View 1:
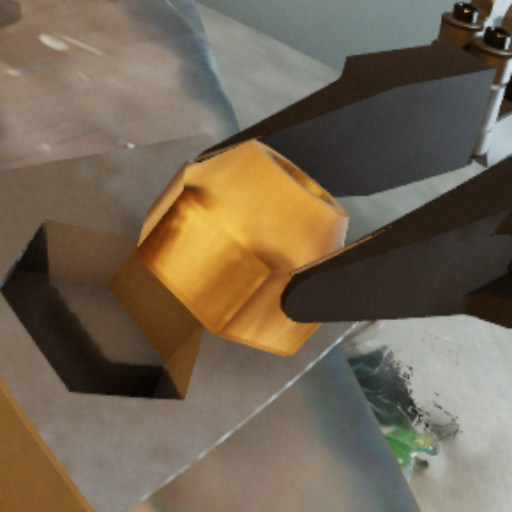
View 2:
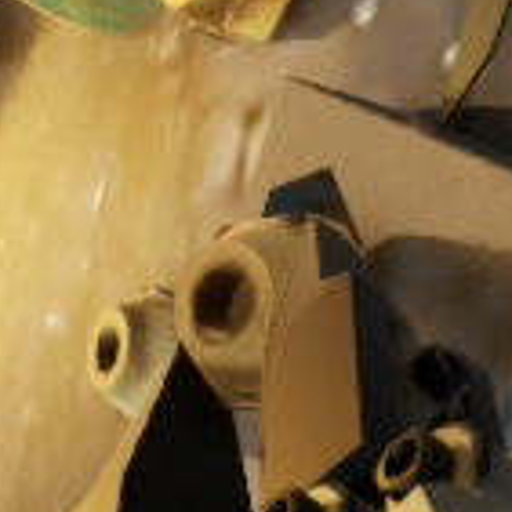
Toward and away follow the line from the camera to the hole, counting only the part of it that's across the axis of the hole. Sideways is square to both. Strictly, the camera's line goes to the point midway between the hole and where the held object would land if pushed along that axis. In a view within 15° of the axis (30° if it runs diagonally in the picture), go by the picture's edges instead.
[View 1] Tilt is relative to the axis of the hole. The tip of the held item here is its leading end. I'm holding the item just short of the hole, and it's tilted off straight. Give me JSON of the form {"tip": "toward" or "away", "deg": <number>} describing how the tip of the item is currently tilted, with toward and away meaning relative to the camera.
{"tip": "toward", "deg": 18}
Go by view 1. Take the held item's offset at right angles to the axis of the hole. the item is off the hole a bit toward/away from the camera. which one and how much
away, 11 mm
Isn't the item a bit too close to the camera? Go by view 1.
No
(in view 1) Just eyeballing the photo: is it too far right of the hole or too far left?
It's too far right.
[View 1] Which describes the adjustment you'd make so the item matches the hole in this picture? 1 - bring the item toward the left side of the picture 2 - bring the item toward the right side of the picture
1
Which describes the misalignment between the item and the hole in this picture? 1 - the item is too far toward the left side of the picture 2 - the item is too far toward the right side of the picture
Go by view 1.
2
